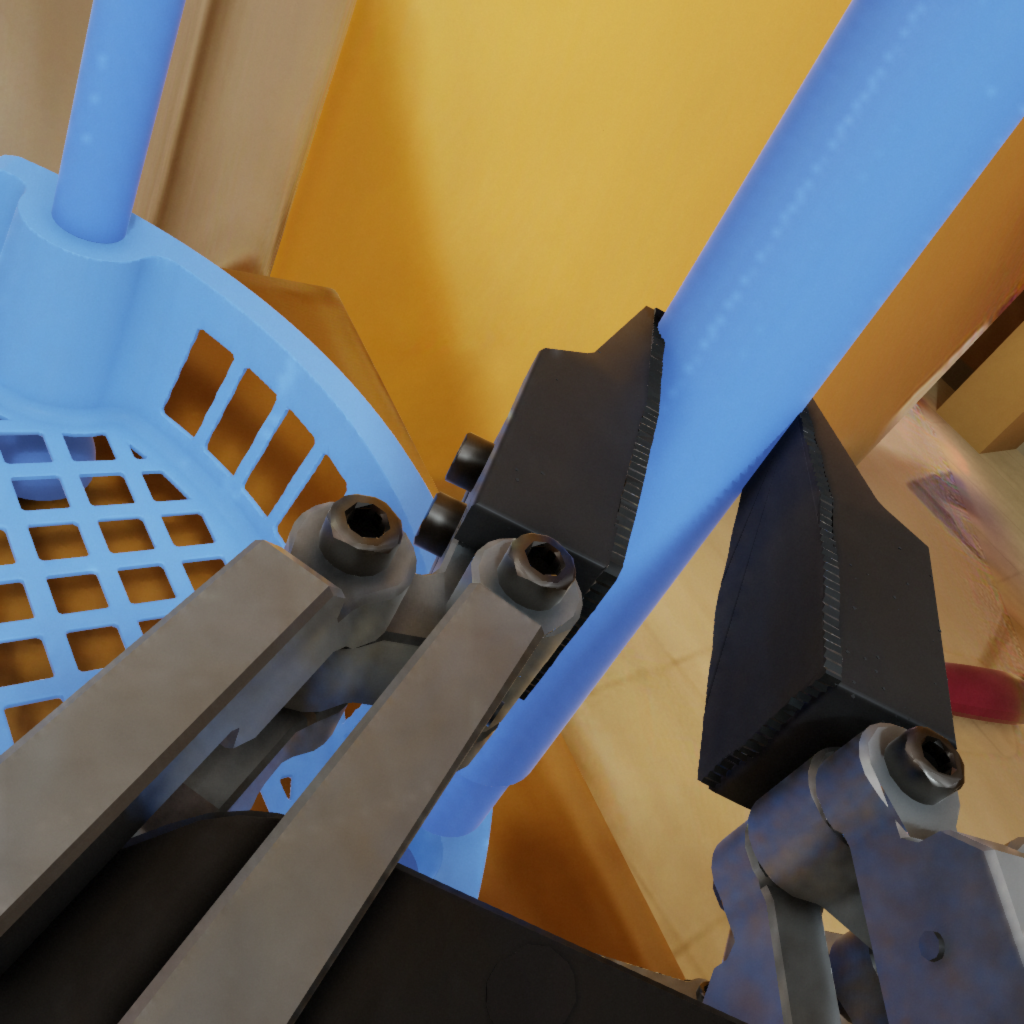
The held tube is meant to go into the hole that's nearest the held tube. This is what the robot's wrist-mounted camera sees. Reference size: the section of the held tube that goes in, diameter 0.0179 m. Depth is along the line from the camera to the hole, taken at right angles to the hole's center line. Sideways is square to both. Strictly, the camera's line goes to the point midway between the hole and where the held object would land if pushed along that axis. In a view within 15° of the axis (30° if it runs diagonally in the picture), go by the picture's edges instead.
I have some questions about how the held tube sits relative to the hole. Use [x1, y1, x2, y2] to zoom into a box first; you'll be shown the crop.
[300, 710, 550, 960]
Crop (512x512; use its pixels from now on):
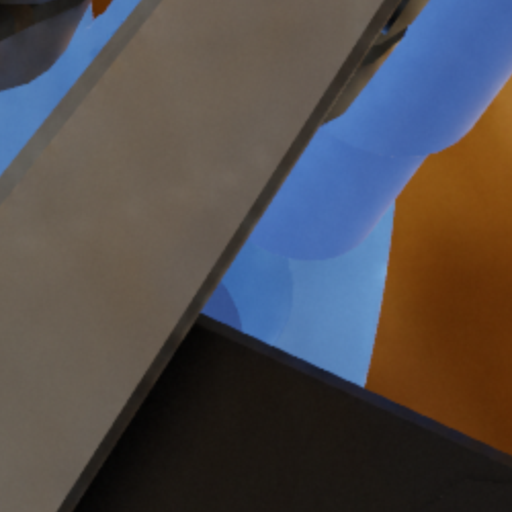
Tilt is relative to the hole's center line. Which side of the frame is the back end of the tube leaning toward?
Left
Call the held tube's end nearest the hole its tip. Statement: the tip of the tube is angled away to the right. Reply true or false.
true
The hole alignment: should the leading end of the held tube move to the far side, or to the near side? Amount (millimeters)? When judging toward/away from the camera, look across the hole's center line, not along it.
Near side, 0.5 mm
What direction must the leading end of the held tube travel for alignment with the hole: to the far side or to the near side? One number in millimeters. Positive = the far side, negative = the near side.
-0.5
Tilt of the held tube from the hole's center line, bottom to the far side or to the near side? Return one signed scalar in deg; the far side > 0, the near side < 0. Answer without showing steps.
-0.1
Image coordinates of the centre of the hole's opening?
(204, 273)
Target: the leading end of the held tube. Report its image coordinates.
(288, 176)
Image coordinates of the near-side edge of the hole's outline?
(149, 340)
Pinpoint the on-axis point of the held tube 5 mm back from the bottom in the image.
(308, 146)
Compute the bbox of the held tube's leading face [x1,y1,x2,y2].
[196, 92, 377, 267]
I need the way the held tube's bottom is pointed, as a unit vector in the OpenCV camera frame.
[-0.41, 0.72, 0.56]
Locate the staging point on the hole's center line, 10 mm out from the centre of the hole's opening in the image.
(245, 223)
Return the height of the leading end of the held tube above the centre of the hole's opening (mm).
18.5 mm
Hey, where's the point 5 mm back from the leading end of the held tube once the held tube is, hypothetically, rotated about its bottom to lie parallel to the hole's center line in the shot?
(311, 148)
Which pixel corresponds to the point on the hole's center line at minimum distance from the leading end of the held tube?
(283, 177)
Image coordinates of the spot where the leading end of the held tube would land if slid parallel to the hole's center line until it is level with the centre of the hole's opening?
(209, 272)
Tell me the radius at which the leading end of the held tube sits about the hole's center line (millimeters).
0.6 mm
